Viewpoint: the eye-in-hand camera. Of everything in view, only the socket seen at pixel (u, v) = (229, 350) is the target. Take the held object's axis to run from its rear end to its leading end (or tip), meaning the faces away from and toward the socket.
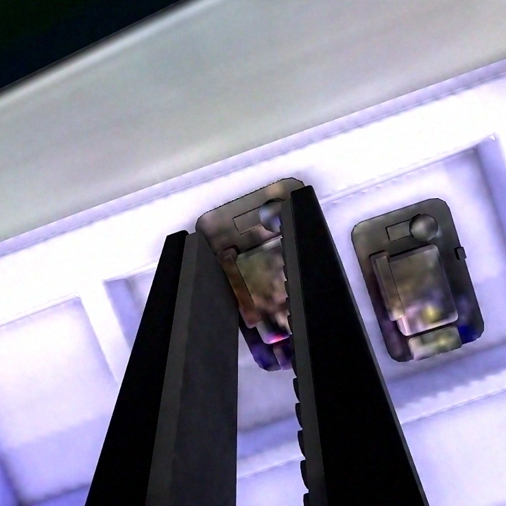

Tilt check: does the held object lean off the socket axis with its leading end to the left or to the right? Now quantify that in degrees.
right, 4°
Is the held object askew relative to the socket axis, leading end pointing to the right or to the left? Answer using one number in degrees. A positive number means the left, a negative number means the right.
-4
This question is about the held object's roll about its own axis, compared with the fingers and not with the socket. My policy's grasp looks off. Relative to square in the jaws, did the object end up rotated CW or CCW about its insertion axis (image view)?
CCW
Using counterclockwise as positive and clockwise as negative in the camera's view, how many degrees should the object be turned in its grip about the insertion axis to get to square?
-4°
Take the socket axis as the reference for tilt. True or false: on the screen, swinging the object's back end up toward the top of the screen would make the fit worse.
False
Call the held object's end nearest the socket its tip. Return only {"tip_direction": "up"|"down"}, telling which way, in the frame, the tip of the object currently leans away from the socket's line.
{"tip_direction": "up"}
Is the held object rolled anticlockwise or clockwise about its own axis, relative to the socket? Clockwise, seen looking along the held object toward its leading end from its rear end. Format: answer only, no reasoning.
anticlockwise
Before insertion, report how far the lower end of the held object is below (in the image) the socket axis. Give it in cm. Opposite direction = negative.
-2.1
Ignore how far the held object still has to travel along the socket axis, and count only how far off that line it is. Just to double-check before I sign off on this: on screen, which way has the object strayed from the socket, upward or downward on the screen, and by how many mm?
Upward, 21 mm
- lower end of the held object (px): (280, 277)
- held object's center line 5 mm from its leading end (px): (278, 283)
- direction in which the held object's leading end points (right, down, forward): [0.12, -0.24, 0.96]
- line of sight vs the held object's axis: 16°
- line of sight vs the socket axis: 17°
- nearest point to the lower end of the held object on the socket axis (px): (224, 367)
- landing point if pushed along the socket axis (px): (280, 269)
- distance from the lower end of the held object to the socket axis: 2.4 cm
